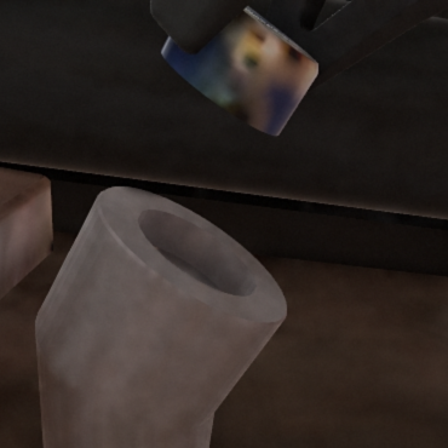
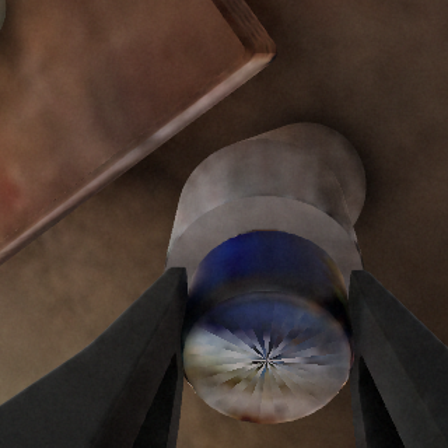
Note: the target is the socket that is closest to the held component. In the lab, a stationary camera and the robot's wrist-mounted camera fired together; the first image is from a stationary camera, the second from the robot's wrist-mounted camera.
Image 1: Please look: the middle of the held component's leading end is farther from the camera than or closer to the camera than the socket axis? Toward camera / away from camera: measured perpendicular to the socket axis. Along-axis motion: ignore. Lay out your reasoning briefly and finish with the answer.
Image 1: leading end at (222, 93), socket at (199, 251)
Image 2: leading end at (267, 298), socket at (264, 285)
Let g be the gap along the axis, d the offset away from image 1's camera, and s the offset to the right in image 1
s ≈ -13.4 mm
In image 1 it looks 31.2 mm out along the axis: 0.94 g + 0.33 d + 0.02 s = 31.2
In image 2 it looks 0.5 mm across the axis (right is positive): 0.78 d + 0.63 s = 0.5
Solving: g = 29.5 mm, d = 11.5 mm
So: farther
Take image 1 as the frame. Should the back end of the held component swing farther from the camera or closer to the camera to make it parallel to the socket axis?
farther
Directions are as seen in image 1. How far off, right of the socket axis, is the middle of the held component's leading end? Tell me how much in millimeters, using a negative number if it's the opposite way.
-13.4
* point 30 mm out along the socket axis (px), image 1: (273, 134)
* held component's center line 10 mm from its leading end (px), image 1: (247, 49)
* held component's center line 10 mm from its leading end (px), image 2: (267, 335)
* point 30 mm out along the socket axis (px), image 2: (267, 375)
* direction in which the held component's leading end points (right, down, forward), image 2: [0.00, -0.36, 0.93]
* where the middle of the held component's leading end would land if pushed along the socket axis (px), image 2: (264, 221)
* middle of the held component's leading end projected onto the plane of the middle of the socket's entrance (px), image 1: (158, 206)
